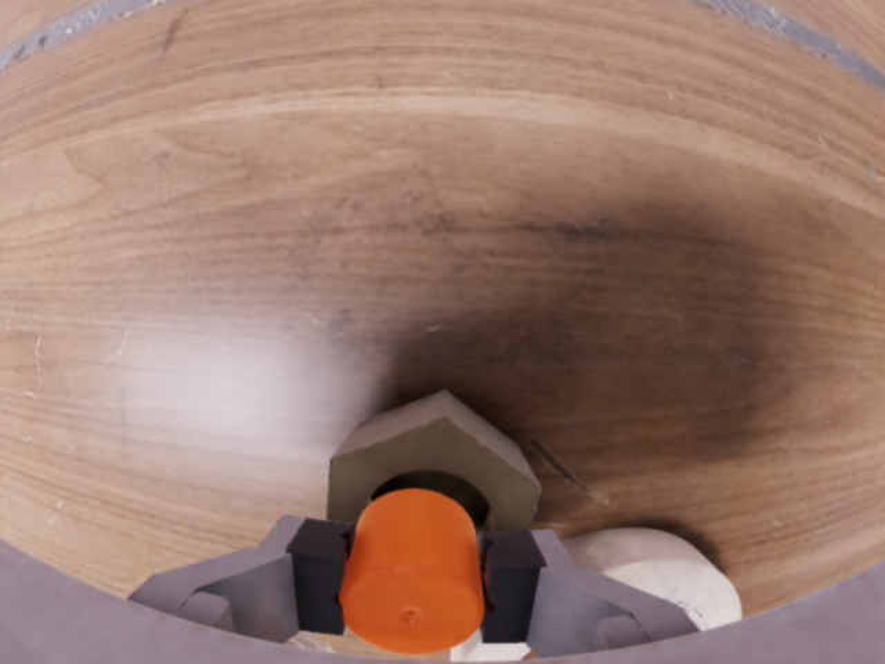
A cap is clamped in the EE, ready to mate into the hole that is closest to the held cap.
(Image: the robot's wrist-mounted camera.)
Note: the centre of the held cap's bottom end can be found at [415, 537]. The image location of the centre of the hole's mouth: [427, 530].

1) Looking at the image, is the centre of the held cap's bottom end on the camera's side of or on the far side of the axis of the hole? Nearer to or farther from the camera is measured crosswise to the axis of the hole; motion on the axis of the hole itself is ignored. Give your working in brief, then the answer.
Leading end at [415, 537], hole at [427, 530]
Gap along the axis ≈ 7.7 mm
Pushed straight in, it lands at [417, 522]
Its miss has a component of 7.5 px towards the camera
Scale that way ≈ 3.55 px/mm
Offset = 7.5 / 3.55 = 2.1 mm
So: camera's side

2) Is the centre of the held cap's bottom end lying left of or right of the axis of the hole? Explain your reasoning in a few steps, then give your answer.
Leading end at [415, 537], hole at [427, 530]
Gap along the axis ≈ 7.7 mm
Pushed straight in, it lands at [417, 522]
Its miss has a component of 10.9 px left
Scale that way ≈ 4.17 px/mm
Offset = 10.9 / 4.17 = 2.6 mm
So: left

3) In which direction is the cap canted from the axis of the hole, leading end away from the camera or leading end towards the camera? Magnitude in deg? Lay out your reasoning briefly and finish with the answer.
Leading end at [415, 537]
20 mm back along its center line: [411, 600]
If it were straight, that would be at [409, 588]
The difference has a component of 12.1 px away from the camera
At about 4.09 px/mm, that's 12.1 / 4.09 = 3.0 mm
Its rear end leans asin(3.0 / 20) = 9° that way, so its leading end points towards the camera
So: towards, 9°
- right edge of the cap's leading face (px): [474, 541]
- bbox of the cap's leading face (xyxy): [357, 488, 475, 579]
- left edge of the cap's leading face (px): [356, 530]
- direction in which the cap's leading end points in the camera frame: [-0.01, -0.19, 0.98]
